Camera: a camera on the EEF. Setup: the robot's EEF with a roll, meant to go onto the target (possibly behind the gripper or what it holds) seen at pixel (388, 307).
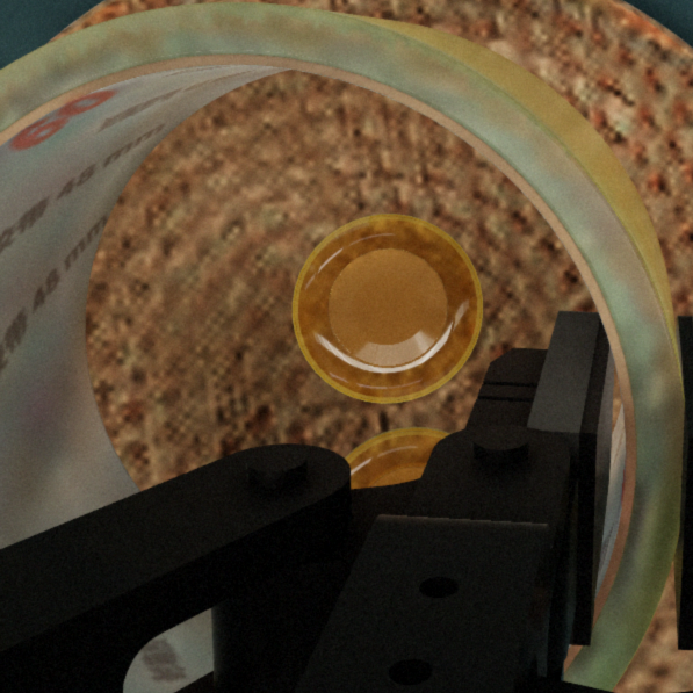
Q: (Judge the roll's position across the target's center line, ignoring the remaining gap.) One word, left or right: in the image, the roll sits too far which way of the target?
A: left
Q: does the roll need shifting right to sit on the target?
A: yes
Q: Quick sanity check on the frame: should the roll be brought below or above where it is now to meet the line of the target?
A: Above
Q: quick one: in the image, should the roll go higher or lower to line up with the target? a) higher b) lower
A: a
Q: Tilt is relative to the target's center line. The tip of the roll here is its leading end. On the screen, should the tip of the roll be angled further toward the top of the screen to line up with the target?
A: No
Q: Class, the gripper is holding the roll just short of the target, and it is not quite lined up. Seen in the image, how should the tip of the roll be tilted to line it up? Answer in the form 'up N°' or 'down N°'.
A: down 11°
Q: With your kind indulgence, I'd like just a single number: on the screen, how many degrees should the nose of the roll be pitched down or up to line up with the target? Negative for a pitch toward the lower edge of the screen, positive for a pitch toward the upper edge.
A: -11°
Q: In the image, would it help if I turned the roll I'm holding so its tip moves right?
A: No
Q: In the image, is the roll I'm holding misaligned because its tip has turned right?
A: Yes
